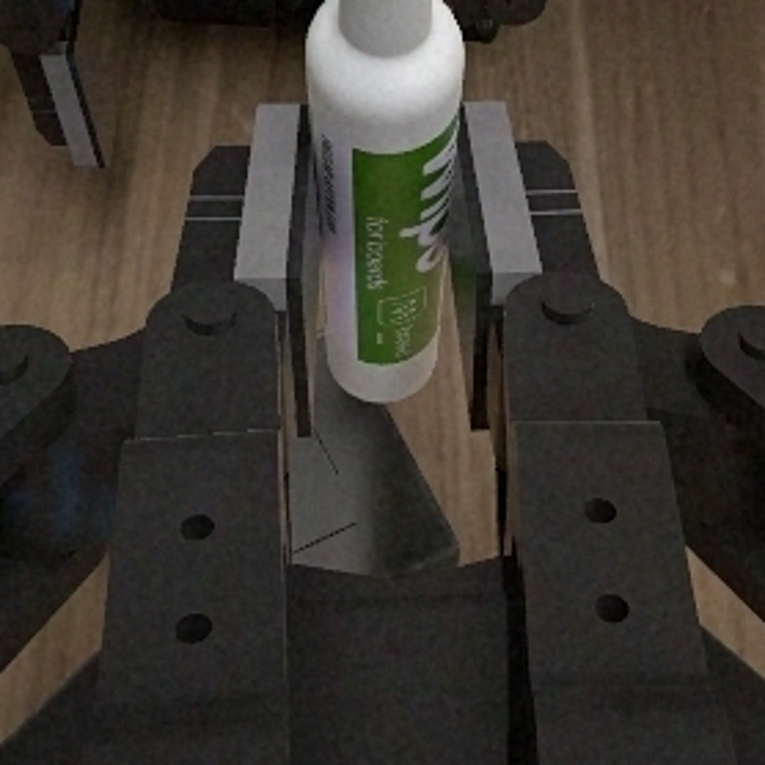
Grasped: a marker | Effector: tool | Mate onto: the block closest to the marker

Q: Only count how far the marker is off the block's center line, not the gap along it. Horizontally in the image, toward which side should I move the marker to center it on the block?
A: The left.
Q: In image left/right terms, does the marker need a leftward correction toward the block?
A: Yes
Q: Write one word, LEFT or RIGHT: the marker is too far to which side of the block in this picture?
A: RIGHT
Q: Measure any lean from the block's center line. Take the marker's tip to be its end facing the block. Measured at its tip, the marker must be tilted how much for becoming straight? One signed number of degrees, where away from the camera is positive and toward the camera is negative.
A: -13°
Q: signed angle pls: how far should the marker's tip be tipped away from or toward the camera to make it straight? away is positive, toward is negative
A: -13°
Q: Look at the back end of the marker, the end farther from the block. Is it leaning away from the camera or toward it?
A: Toward it
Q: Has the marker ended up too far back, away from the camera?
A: Yes
